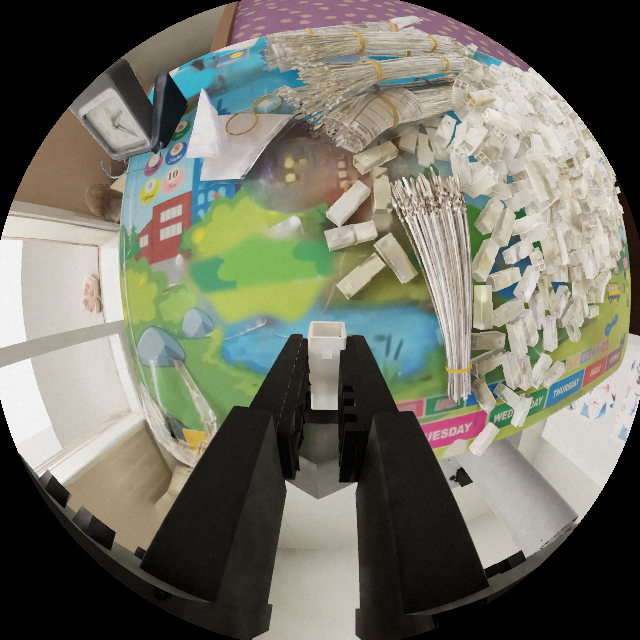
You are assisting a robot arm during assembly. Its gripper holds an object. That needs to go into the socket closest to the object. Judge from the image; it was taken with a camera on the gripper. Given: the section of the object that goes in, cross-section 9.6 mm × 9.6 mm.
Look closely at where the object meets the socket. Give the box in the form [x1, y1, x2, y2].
[220, 280, 390, 450]
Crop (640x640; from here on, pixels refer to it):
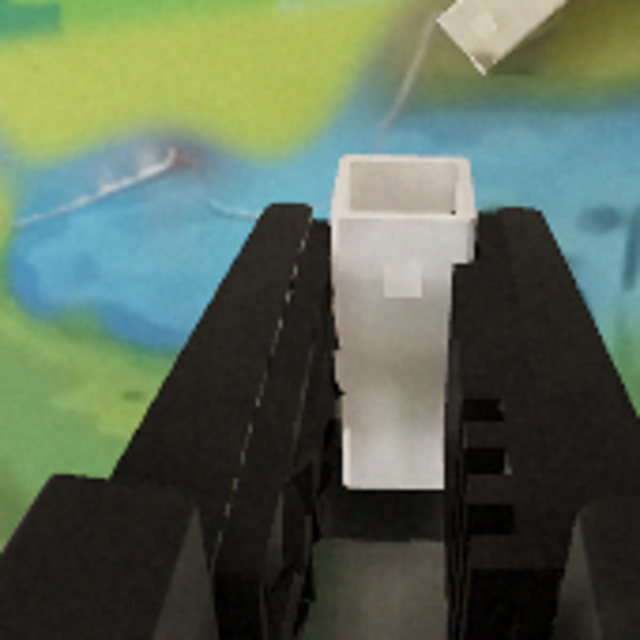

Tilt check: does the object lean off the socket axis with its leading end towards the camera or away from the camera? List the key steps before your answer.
Leading end at [397, 452]
20 mm back along its center line: [402, 258]
If it were straight, that would be at [397, 251]
The difference has a component of 6.1 px towards the camera
At about 6.59 px/mm, that's 6.1 / 6.59 = 0.9 mm
Its rear end leans asin(0.9 / 20) = 3° that way, so its leading end points away from the camera
Final answer: away

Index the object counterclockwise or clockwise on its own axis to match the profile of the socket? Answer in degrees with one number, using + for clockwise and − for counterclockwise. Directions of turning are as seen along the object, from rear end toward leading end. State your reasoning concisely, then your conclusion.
Across its leading end, its midline runs from [346, 450] to [448, 452]
Matched to the socket, that would run from [347, 449] to [448, 453]
So it's rolled about 1° counterclockwise
Final answer: +1

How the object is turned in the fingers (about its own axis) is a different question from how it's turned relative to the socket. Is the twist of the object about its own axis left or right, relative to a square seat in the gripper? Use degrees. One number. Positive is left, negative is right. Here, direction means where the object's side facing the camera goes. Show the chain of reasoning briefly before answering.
Across its leading end, its midline runs from [346, 450] to [448, 452]
Square in the fingers, that would run from [346, 450] to [448, 453]
So it's rolled about 1° right
Final answer: -1

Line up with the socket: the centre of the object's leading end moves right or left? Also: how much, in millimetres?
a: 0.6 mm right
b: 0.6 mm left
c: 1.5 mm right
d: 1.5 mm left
d

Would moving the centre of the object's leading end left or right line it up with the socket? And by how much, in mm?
left, 1.5 mm

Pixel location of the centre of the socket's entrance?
[380, 493]

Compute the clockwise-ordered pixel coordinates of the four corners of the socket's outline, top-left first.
[321, 447], [446, 451], [447, 543], [306, 538]

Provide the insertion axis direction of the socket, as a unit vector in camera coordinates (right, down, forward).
[0.01, 0.93, 0.38]

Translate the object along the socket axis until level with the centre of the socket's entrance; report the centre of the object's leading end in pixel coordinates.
[397, 495]

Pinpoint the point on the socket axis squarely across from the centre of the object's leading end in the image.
[379, 450]
